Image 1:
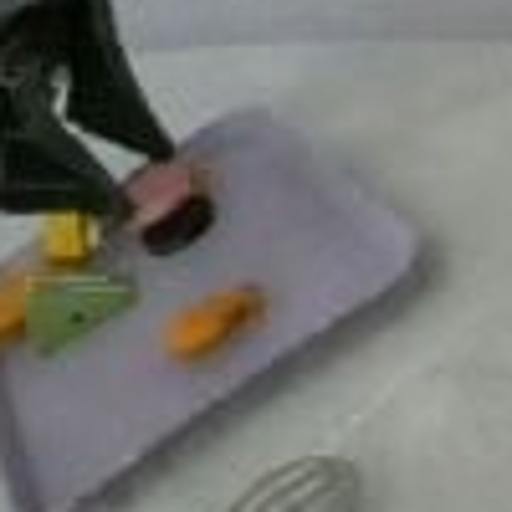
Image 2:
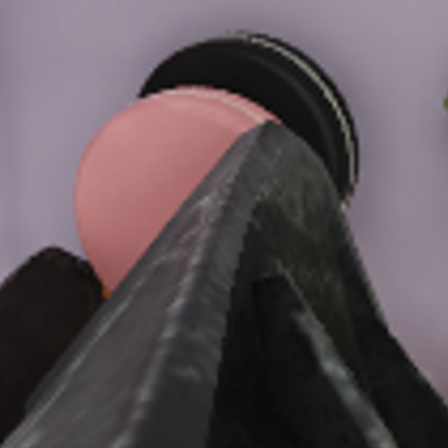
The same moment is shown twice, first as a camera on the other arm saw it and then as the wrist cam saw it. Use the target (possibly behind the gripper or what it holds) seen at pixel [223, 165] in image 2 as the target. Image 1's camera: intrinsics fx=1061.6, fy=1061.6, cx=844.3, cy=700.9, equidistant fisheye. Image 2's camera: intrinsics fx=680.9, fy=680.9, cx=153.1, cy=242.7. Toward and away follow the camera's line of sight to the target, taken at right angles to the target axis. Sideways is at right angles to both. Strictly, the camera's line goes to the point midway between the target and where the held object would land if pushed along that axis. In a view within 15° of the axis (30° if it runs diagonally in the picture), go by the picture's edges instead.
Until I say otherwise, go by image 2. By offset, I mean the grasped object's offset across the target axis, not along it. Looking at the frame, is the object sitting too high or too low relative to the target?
Too low
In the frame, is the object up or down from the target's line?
It's down from the line in the frame.
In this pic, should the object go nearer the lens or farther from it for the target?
Farther
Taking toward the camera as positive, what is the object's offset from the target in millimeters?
2.0 mm
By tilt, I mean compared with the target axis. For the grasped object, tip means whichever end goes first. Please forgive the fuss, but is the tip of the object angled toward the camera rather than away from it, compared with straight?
No
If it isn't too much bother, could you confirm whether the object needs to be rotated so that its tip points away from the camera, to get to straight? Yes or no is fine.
No
